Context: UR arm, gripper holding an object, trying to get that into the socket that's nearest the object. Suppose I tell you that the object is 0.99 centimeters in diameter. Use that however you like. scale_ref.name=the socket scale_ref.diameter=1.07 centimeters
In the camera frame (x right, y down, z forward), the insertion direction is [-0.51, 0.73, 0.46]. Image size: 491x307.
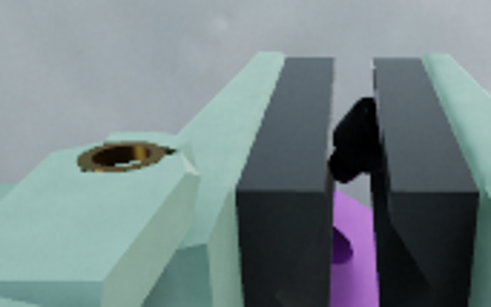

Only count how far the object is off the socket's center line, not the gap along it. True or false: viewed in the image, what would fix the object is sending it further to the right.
True
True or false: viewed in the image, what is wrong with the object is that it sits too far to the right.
False
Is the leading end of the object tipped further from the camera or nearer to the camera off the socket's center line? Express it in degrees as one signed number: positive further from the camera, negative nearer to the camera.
19
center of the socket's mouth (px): (326, 241)
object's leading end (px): (338, 171)
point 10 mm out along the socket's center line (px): (355, 199)
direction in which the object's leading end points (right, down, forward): [-0.49, 0.50, 0.71]
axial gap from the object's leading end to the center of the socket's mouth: 12.6 mm
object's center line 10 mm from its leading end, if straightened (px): (370, 123)
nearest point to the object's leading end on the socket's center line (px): (363, 187)
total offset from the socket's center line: 4.8 mm
